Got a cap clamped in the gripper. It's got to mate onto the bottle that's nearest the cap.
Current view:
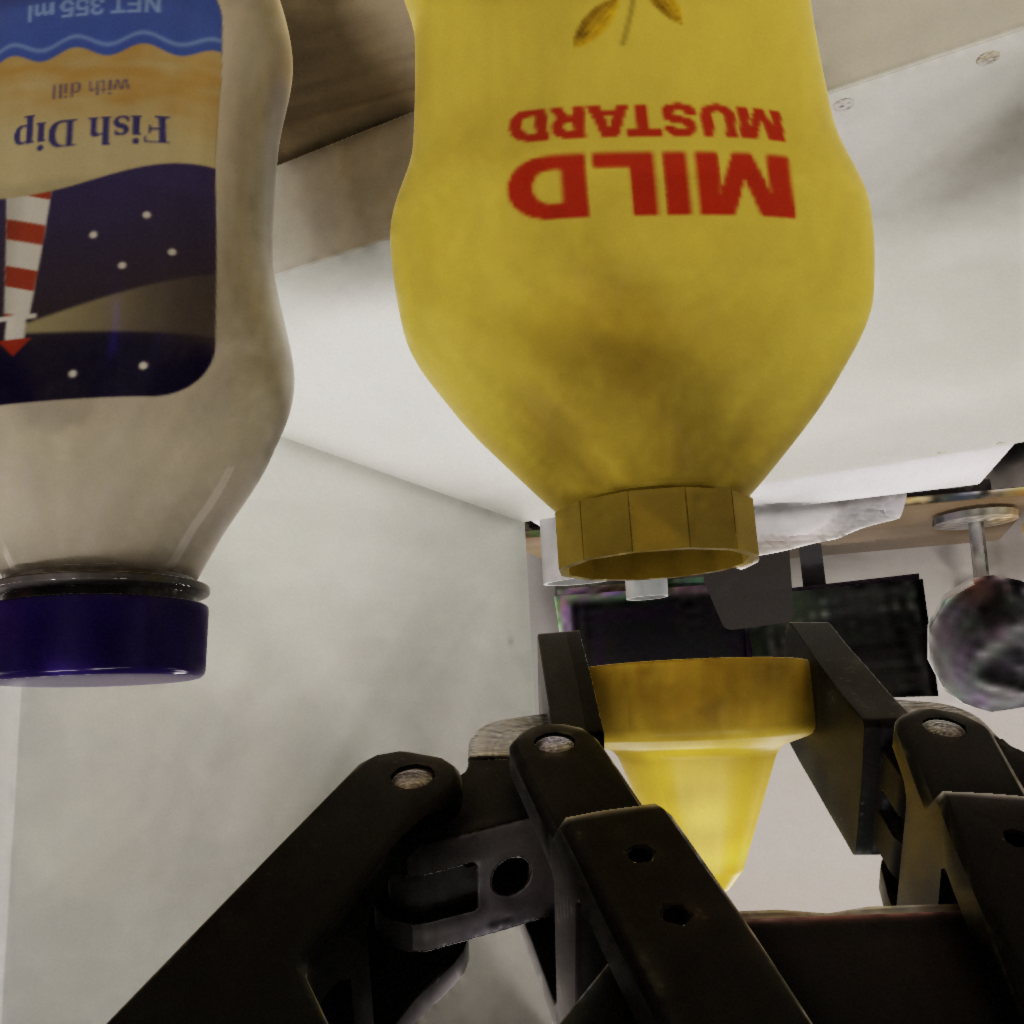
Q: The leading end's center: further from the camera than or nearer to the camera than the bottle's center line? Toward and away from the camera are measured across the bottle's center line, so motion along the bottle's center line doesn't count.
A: Further
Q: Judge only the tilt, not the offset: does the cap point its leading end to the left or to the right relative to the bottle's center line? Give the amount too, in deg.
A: Right, 1 degree
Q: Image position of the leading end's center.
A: (689, 665)
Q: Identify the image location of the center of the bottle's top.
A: (656, 566)
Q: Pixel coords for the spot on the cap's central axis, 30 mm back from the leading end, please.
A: (703, 855)
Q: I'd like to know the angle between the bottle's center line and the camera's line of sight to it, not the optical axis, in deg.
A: 81 degrees
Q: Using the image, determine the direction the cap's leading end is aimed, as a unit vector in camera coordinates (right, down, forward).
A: [-0.03, -0.97, 0.22]
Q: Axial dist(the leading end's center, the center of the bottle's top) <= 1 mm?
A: No
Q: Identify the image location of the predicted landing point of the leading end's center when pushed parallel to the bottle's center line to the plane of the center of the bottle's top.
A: (680, 571)
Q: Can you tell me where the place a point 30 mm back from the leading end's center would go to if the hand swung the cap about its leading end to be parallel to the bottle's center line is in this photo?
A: (707, 854)
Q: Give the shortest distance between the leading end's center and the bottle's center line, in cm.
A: 0.9 cm
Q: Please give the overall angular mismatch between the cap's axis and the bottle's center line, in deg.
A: 1 degree
